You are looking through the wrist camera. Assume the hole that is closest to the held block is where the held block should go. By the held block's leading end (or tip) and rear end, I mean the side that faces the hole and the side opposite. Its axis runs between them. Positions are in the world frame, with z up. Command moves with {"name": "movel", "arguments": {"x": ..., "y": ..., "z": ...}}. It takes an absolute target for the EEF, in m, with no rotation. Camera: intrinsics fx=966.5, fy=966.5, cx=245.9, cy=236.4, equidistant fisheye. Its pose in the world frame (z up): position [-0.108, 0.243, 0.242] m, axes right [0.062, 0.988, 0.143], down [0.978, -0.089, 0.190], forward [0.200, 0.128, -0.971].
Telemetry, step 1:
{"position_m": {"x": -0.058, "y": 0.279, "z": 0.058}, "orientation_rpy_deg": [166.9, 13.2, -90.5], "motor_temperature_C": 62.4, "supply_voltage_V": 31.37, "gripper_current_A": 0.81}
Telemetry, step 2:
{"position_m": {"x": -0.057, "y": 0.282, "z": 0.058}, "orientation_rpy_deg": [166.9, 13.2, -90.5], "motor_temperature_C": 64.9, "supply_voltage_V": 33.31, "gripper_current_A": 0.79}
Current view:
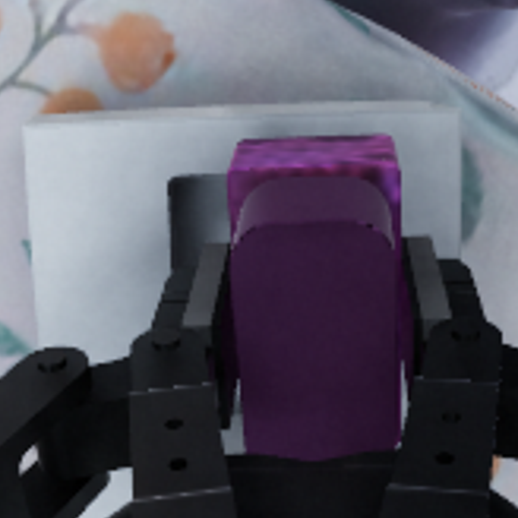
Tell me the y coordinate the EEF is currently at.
0.282 m
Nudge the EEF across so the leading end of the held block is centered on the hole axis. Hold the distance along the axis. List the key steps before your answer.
Now at {"x": -0.057, "y": 0.282, "z": 0.058}
Move by {"x": 0.010, "y": -0.014, "z": 0.000}
x: -0.057 + 0.010 = -0.047
y: 0.282 - 0.014 = 0.268
z: 0.058 + 0.000 = 0.058
=> {"name": "movel", "arguments": {"x": -0.047, "y": 0.268, "z": 0.058}}
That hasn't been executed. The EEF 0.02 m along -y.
{"name": "movel", "arguments": {"x": -0.057, "y": 0.262, "z": 0.058}}
